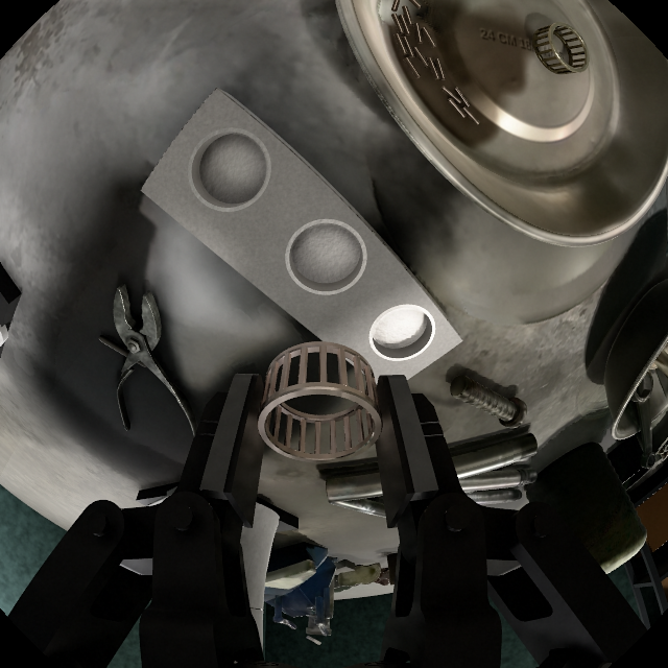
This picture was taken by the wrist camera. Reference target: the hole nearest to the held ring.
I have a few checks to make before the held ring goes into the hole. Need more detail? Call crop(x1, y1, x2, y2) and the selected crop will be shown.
crop(150, 130, 480, 460)
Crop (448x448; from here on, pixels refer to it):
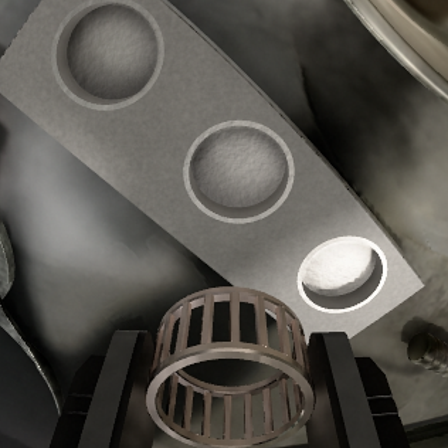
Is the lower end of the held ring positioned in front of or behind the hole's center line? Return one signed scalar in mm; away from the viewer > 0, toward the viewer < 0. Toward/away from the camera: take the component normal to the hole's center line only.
10.4
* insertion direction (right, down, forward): [-0.04, -0.57, 0.82]
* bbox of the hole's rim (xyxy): [189, 125, 288, 218]
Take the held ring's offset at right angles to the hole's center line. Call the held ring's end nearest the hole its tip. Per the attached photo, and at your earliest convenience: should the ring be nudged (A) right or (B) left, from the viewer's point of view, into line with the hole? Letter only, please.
A
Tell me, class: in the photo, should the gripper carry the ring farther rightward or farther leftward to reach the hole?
It should carry it farther rightward.
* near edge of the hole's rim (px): (238, 125)
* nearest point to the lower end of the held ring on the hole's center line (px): (246, 309)
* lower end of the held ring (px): (230, 345)
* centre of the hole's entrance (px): (238, 174)
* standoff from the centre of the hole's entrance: 79.8 mm
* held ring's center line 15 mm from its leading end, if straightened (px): (231, 397)
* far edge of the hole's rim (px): (239, 218)
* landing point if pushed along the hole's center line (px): (229, 199)
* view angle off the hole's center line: 20°
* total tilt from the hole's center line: 1°
